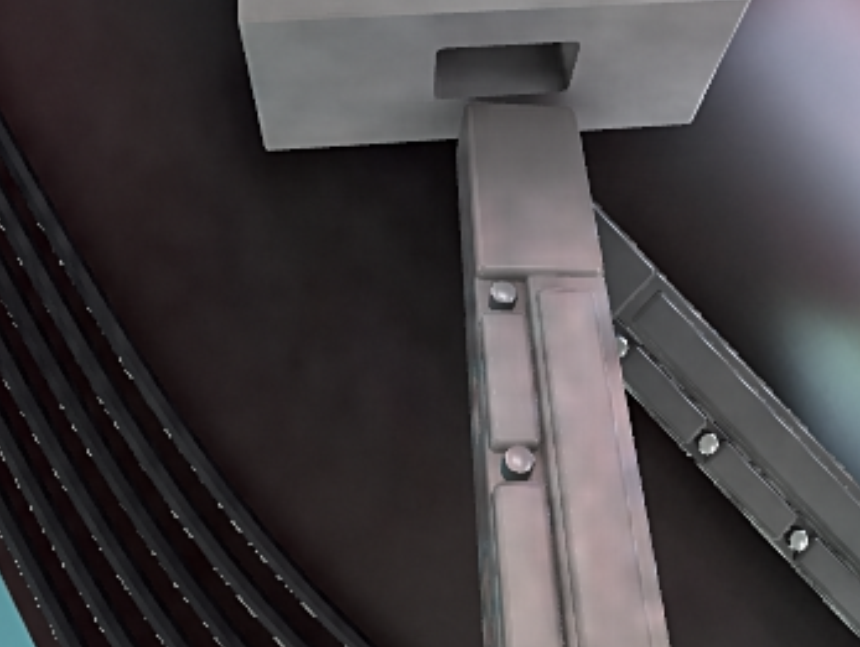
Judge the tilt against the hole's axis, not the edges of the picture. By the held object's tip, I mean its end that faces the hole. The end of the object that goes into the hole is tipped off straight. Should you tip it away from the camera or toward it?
toward

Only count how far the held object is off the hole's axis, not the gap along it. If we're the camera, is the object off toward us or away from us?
away from us

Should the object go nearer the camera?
Yes

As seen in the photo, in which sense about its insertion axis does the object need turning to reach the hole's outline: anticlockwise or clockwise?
anticlockwise
